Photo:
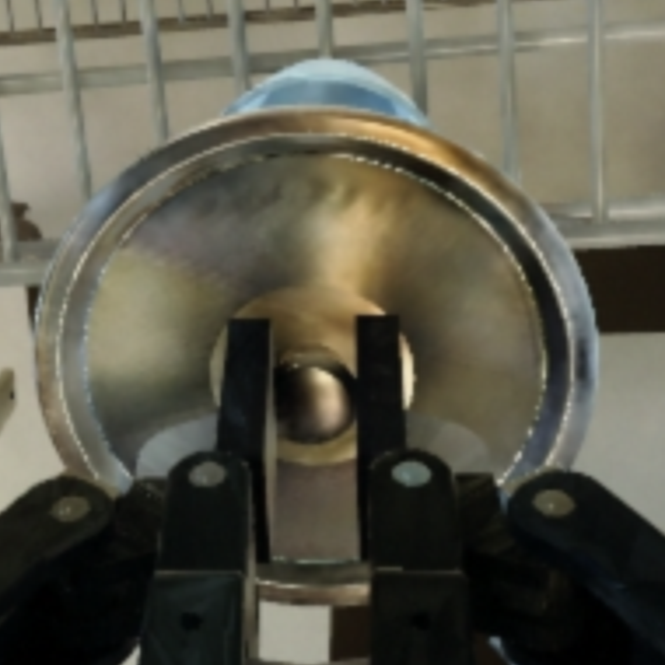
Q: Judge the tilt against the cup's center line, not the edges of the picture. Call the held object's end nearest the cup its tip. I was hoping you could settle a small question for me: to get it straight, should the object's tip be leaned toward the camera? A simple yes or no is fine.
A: No

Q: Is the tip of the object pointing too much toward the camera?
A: Yes

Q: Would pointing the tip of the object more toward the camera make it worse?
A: Yes

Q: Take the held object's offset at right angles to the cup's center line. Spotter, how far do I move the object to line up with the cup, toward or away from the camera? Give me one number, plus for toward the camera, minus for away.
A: +26.8 mm

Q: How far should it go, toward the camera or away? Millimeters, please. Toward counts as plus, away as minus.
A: +26.8 mm

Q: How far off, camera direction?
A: 26.8 mm too far from the camera.
